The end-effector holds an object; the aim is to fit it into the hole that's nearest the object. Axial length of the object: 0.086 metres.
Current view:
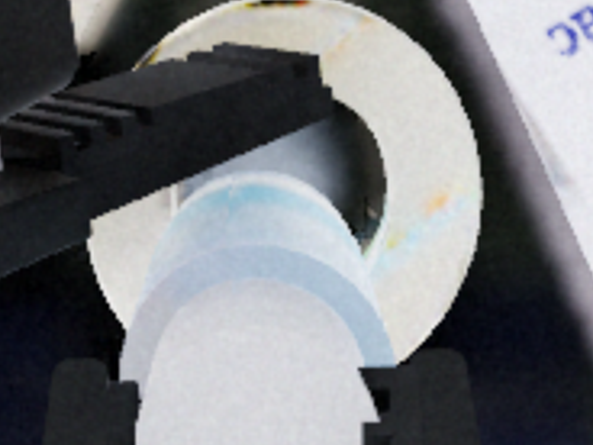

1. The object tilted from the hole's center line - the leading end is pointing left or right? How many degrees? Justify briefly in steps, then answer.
Leading end at (258, 269)
50 mm back along its center line: (258, 353)
If it were straight, that would be at (263, 350)
The difference has a component of 5.5 px left
At about 12.04 px/mm, that's 5.5 / 12.04 = 0.5 mm
Its tail end leans asin(0.5 / 50) = 1° that way, so its leading end points right
So: 1° right

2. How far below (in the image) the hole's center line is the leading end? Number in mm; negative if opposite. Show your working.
Leading end at (258, 269), hole at (282, 202)
Gap along the axis ≈ 28.6 mm
Pushed straight in, it lands at (256, 237)
Its miss has a component of 34.5 px toward the bottom of the picture
Scale that way ≈ 8.37 px/mm
Offset = 34.5 / 8.37 = 4.1 mm
So: 4.1

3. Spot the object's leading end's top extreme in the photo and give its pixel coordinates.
(258, 168)

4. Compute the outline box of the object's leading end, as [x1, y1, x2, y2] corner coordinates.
[159, 170, 357, 367]

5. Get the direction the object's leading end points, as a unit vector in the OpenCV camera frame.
[-0.02, -0.14, 0.99]

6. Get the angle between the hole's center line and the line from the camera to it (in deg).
6

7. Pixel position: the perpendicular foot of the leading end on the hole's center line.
(288, 230)
